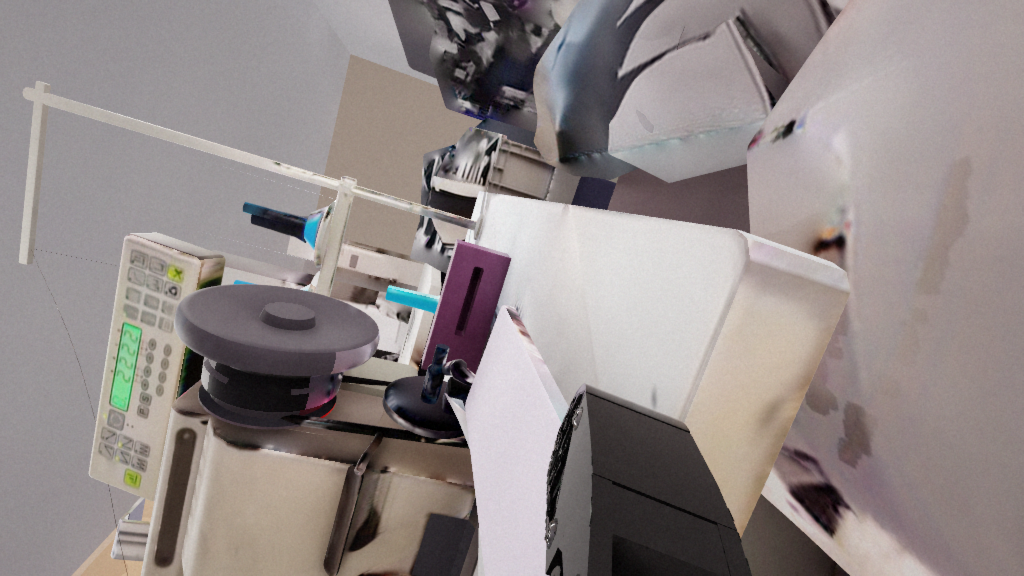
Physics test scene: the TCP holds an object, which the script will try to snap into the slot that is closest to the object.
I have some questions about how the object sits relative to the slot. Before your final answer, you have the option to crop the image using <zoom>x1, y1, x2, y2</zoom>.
<zoom>250, 46, 780, 576</zoom>
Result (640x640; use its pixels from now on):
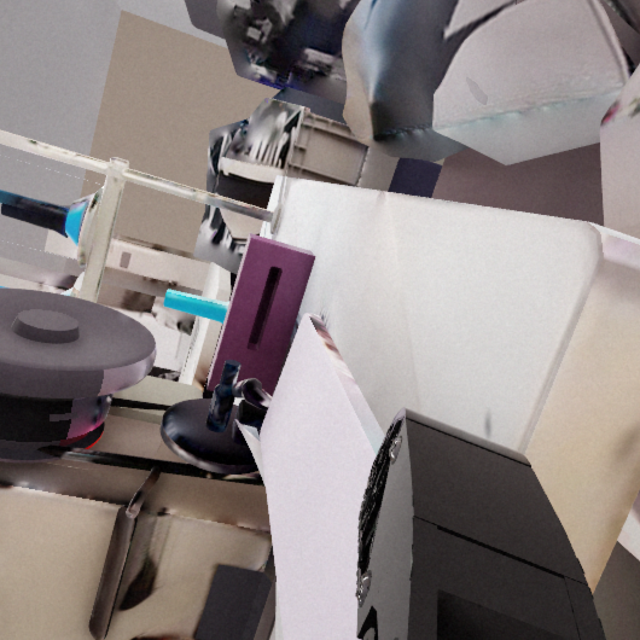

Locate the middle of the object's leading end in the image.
(288, 374)

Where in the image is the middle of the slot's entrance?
(264, 309)

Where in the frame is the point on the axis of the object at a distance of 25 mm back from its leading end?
(294, 395)

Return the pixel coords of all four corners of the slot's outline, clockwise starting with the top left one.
(271, 265), (283, 269), (258, 351), (246, 348)

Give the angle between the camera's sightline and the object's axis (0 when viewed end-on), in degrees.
26

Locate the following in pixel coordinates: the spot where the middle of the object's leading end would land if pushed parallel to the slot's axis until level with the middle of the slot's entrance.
(266, 295)

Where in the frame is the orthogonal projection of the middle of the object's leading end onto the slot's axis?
(285, 395)

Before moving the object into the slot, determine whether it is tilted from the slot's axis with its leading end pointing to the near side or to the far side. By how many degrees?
2 deg to the near side

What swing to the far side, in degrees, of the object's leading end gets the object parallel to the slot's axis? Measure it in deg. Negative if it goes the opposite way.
2

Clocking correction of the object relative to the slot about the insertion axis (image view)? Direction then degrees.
CCW 2 deg

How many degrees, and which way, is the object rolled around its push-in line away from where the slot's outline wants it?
2° clockwise.

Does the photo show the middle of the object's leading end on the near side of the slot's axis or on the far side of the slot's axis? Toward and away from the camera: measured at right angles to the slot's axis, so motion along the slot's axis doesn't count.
Near side
